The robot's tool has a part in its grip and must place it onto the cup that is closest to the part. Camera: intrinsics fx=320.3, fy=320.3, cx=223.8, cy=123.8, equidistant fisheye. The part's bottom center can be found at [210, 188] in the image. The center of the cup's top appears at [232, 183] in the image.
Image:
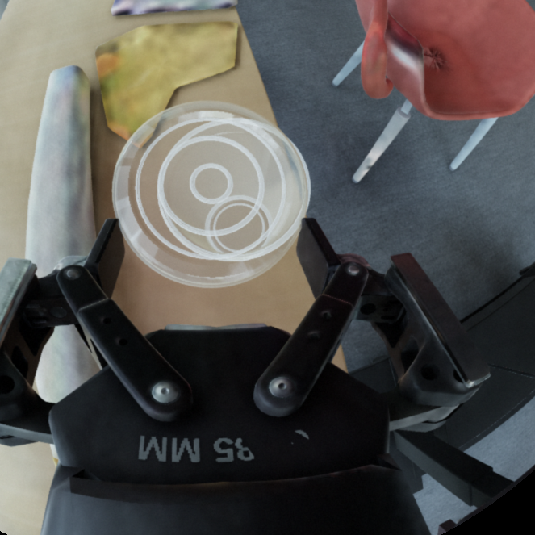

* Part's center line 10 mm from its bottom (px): [211, 181]
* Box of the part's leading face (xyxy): [113, 106, 305, 287]
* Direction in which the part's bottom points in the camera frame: [-0.09, 0.50, 0.86]
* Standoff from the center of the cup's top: 30.6 mm
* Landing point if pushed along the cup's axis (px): [216, 206]
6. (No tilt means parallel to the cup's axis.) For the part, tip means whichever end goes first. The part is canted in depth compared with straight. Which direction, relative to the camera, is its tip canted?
Away from the camera
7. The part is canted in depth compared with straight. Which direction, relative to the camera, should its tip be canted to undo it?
Toward the camera
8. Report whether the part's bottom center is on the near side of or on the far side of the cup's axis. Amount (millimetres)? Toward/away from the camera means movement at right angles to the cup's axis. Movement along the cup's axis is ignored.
Near side, 11.8 mm
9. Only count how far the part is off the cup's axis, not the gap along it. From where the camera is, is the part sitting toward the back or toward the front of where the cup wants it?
front
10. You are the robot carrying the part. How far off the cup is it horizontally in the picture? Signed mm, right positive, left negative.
-12.2 mm
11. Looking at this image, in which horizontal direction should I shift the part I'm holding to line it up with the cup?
To the right.
